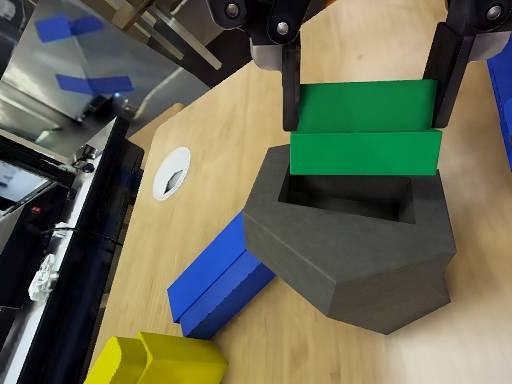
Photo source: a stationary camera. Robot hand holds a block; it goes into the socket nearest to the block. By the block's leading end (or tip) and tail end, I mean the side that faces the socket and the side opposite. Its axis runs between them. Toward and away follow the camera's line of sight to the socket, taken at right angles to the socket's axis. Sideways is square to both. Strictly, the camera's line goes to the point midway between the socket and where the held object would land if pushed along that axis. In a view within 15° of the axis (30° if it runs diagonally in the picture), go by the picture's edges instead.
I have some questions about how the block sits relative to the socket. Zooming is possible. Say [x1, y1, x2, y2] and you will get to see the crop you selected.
[230, 20, 480, 270]
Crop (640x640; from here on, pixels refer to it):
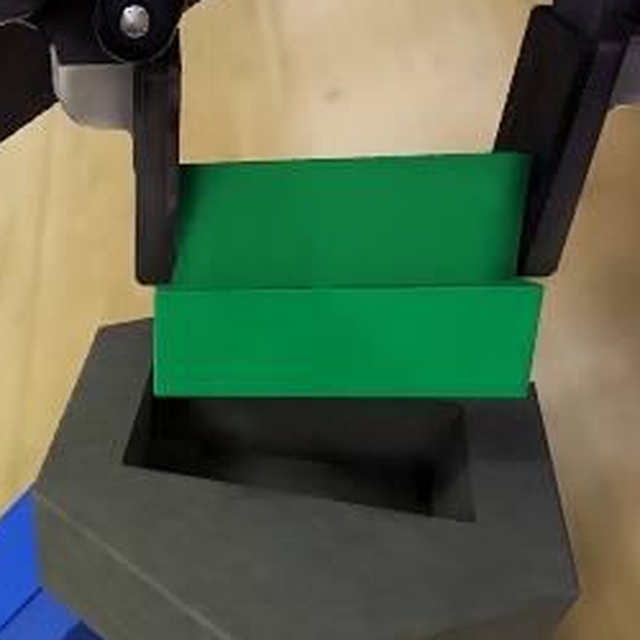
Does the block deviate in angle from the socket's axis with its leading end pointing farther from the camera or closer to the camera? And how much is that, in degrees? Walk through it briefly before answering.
If it were straight, the block would be seen about 52° from end-on
It's seen about 76° from end-on
Its tail end leans 76 - 52 = 24° farther from the camera, so its leading end points closer to the camera
=> closer, 24°
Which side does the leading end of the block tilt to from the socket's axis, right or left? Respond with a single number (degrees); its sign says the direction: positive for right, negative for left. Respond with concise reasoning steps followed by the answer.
Leading end at (320,375)
30 mm back along its center line: (332,213)
If it were straight, that would be at (353,235)
The difference has a component of 26.2 px left
At about 6.0 px/mm, that's 26.2 / 6.0 = 4.4 mm
Its tail end leans asin(4.4 / 30) = 8° that way, so its leading end points right
=> 8
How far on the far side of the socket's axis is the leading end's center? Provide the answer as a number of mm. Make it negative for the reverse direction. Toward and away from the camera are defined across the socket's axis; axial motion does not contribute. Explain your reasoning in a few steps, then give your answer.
Leading end at (320,375), socket at (296,433)
Gap along the axis ≈ 13.5 mm
Pushed straight in, it lands at (308,425)
Its miss has a component of 9.9 px farther from the camera
Scale that way ≈ 3.29 px/mm
Offset = 9.9 / 3.29 = 3.0 mm
=> 3.0
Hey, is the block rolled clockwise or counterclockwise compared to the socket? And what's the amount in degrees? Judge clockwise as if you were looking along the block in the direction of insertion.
counterclockwise, 8°
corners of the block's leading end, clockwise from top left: (159,357), (467,356), (529,398), (153,396)
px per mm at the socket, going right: 5.1
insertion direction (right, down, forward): [0.04, 0.72, 0.70]
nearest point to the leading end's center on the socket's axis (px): (307,382)
